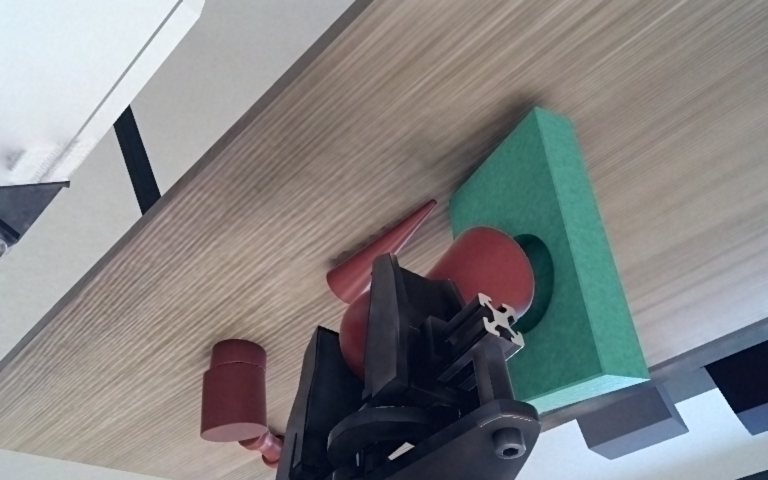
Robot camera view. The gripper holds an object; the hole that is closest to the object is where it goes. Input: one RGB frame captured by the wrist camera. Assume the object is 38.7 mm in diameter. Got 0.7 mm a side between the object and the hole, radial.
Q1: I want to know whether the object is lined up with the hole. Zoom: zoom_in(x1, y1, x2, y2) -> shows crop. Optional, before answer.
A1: zoom_in(240, 130, 590, 480)
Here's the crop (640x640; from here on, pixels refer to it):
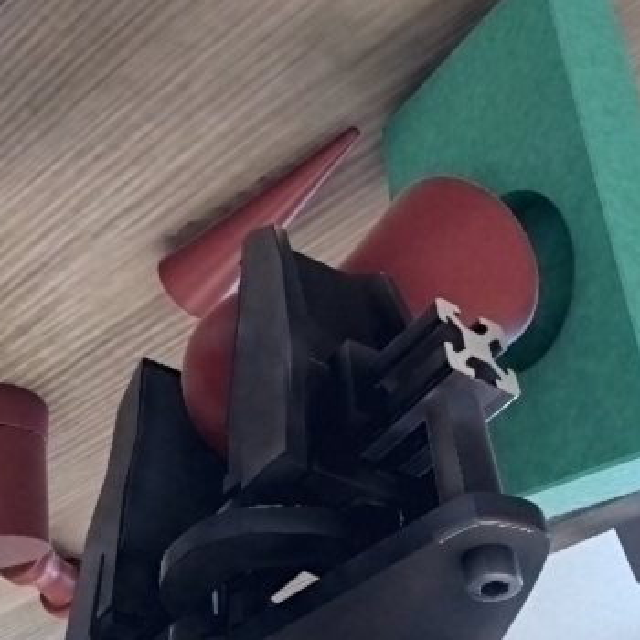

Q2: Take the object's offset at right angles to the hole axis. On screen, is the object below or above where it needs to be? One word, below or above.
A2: above

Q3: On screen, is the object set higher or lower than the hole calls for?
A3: higher

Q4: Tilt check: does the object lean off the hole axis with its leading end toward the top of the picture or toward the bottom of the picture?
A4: up

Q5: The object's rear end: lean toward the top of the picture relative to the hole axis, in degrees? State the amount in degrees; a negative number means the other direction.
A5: -26

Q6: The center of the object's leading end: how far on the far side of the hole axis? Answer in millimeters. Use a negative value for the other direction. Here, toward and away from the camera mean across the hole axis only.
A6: 0.5

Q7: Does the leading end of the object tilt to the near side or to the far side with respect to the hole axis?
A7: far side

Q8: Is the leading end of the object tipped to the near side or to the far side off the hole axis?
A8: far side

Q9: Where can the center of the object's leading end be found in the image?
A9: (462, 260)

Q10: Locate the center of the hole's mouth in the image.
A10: (509, 281)

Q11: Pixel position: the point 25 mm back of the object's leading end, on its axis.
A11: (383, 302)

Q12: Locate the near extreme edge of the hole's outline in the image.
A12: (572, 293)

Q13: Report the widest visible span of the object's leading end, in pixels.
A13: 184

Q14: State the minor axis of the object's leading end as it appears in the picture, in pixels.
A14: 134

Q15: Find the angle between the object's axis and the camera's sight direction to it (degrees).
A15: 43

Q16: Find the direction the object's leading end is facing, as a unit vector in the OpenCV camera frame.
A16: [0.75, -0.28, 0.60]

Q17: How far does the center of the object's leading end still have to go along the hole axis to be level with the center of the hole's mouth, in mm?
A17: 12.2 mm

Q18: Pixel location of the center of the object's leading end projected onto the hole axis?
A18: (461, 272)

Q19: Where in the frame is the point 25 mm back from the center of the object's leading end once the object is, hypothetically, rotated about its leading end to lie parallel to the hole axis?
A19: (358, 241)

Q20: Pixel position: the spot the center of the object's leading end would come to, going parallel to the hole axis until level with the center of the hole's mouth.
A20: (509, 269)
